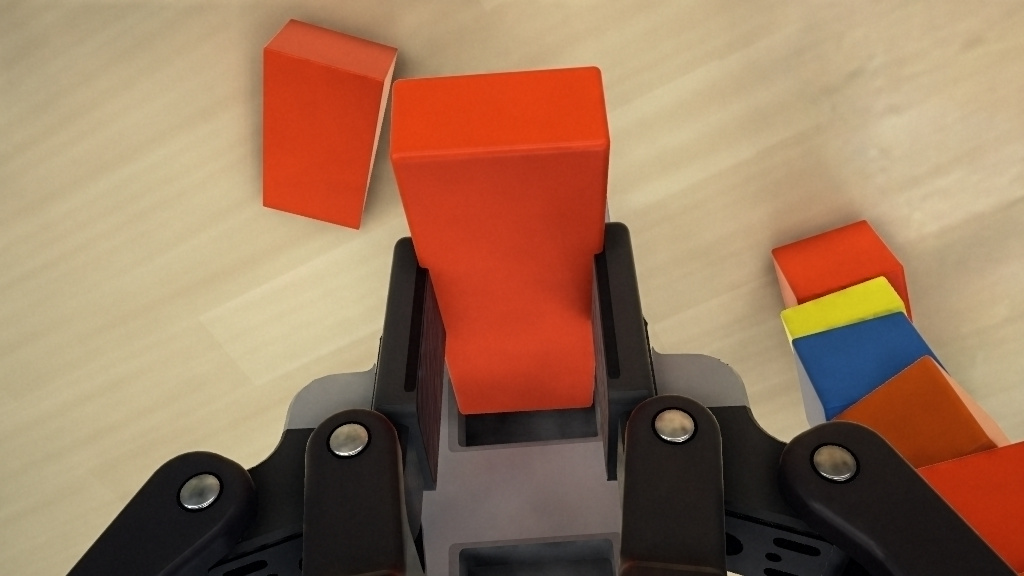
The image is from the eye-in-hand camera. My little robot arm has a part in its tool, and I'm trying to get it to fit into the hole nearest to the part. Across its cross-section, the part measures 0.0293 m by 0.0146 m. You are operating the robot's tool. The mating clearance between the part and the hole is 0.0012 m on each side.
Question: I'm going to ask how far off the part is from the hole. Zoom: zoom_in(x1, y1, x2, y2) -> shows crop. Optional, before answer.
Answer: zoom_in(220, 0, 770, 550)
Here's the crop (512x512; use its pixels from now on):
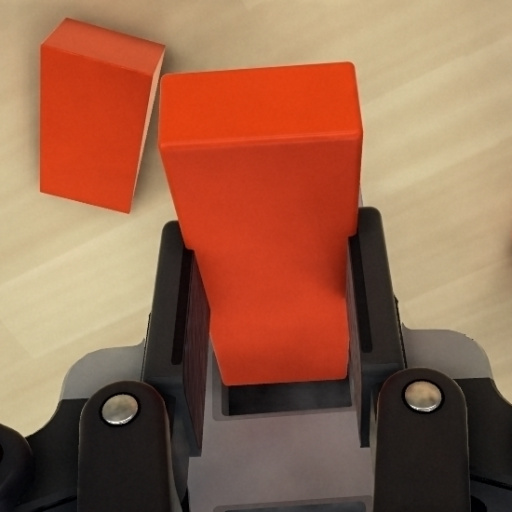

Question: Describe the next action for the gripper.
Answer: Swing the part's tail end 3° away from the viewer, pivoting on its leading end. Shift the part 4 mm toward the viewer. Then guide it straight in.

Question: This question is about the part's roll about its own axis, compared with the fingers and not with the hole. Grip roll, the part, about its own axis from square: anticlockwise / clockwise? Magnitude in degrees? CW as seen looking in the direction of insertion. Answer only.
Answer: Anticlockwise, 1°
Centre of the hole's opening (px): [285, 378]
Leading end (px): [283, 355]
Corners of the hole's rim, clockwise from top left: [220, 352], [347, 342], [354, 406], [221, 416]
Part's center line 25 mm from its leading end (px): [278, 306]
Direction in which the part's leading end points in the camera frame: [0.05, 0.51, 0.86]
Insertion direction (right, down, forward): [0.08, 0.55, 0.83]

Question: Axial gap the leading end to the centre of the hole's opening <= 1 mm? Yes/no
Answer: No
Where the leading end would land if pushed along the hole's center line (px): [284, 363]
